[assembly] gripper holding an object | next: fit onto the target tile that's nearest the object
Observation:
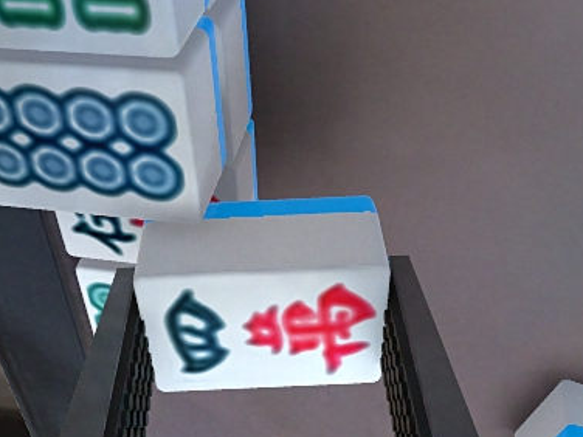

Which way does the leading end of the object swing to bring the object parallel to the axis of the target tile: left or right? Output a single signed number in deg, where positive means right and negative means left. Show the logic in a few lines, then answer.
Leading end at [263, 255]
20 mm back along its center line: [264, 317]
If it were straight, that would be at [245, 317]
The difference has a component of 17.6 px right
At about 4.55 px/mm, that's 17.6 / 4.55 = 3.9 mm
Its rear end leans asin(3.9 / 20) = 11° that way, so its leading end points left
Final answer: 11

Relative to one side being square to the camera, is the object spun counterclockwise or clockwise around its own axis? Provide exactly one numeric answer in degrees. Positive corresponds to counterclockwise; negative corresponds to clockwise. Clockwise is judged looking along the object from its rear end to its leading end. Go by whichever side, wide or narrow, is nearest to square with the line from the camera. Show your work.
Across its leading end, its midline runs from [158, 260] to [368, 251]
Square to the camera, that would run from [158, 258] to [368, 253]
So it's rolled about 2° counterclockwise
Final answer: 2

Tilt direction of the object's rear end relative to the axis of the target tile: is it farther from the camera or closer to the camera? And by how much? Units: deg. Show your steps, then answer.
Leading end at [263, 255]
20 mm back along its center line: [264, 317]
If it were straight, that would be at [245, 317]
The difference has a component of 6.0 px closer to the camera
At about 3.02 px/mm, that's 6.0 / 3.02 = 2.0 mm
Its rear end leans asin(2.0 / 20) = 6° that way, so its leading end points farther from the camera
Final answer: 6 degrees closer

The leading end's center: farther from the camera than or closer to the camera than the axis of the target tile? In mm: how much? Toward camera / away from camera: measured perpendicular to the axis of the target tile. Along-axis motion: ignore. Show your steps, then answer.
Leading end at [263, 255], target tile at [143, 216]
Gap along the axis ≈ 11.5 mm
Pushed straight on, it lands at [272, 224]
Its miss has a component of 40.8 px closer to the camera
Scale that way ≈ 2.82 px/mm
Offset = 40.8 / 2.82 = 14.5 mm
Final answer: 14.5 mm closer

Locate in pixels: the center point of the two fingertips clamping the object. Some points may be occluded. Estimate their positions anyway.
[264, 296]

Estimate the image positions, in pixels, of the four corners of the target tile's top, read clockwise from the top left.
[34, 149], [235, 168], [243, 278], [65, 257]

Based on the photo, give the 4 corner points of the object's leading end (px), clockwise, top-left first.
[147, 202], [371, 192], [365, 303], [168, 312]

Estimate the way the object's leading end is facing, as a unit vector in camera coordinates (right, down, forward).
[-0.02, -0.63, 0.77]

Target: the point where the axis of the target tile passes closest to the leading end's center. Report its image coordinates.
[128, 246]
